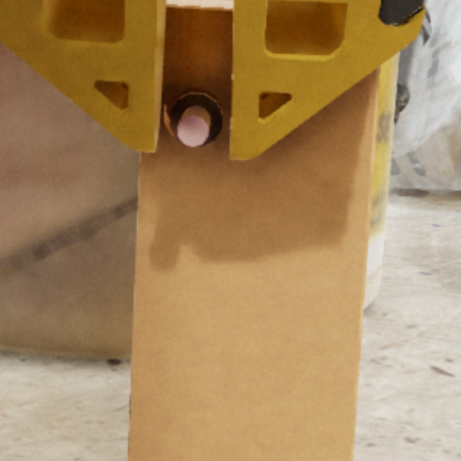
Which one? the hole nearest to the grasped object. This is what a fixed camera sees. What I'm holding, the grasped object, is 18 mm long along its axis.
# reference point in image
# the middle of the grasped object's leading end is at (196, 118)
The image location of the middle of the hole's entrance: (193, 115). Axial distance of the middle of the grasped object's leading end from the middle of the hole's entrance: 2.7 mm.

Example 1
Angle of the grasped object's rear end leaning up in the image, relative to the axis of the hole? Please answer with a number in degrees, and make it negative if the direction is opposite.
3

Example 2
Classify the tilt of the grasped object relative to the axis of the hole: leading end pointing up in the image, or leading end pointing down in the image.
Down
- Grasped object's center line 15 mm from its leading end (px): (194, 128)
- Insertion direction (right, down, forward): [-0.12, -0.18, 0.98]
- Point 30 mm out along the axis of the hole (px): (191, 146)
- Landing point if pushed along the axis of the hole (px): (196, 116)
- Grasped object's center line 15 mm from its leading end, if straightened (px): (195, 133)
